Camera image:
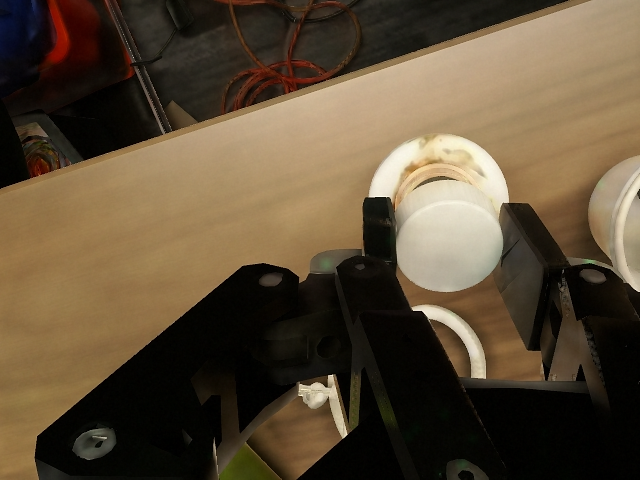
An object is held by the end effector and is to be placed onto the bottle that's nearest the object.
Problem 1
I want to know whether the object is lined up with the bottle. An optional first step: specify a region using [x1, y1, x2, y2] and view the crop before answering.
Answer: [320, 80, 520, 280]
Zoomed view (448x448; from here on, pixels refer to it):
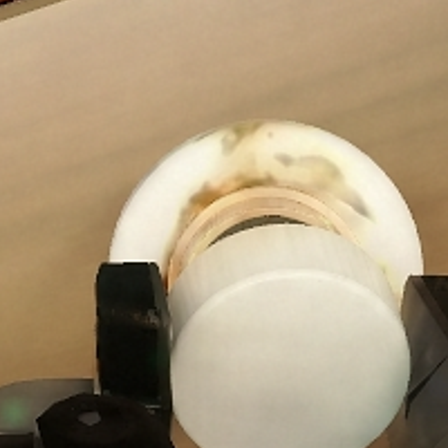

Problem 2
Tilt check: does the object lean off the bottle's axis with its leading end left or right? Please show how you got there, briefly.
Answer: Leading end at (276, 328)
10 mm back along its center line: (287, 373)
If it were straight, that would be at (280, 340)
The difference has a component of 8.0 px right
At about 9.28 px/mm, that's 8.0 / 9.28 = 0.9 mm
Its tail end leans asin(0.9 / 10) = 5° that way, so its leading end points left
Answer: Left

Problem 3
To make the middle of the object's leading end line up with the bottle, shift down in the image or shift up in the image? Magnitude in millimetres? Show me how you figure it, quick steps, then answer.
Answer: Leading end at (276, 328), bottle at (270, 294)
Gap along the axis ≈ 8.6 mm
Pushed straight on, it lands at (274, 319)
Its miss has a component of 24.5 px down in the image
Scale that way ≈ 8.18 px/mm
Offset = 24.5 / 8.18 = 3.0 mm
Answer: 3.0 mm up

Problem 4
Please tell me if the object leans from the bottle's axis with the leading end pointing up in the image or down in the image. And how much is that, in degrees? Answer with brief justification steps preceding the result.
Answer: Leading end at (276, 328)
10 mm back along its center line: (287, 373)
If it were straight, that would be at (280, 340)
The difference has a component of 33.6 px down in the image
At about 9.02 px/mm, that's 33.6 / 9.02 = 3.7 mm
Its tail end leans asin(3.7 / 10) = 22° that way, so its leading end points up in the image
Answer: 22° up
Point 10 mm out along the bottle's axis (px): (273, 304)
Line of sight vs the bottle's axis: 7°
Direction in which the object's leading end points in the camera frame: [0.05, -0.51, 0.86]
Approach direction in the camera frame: [0.15, -0.15, 0.98]
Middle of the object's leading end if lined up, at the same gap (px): (273, 302)
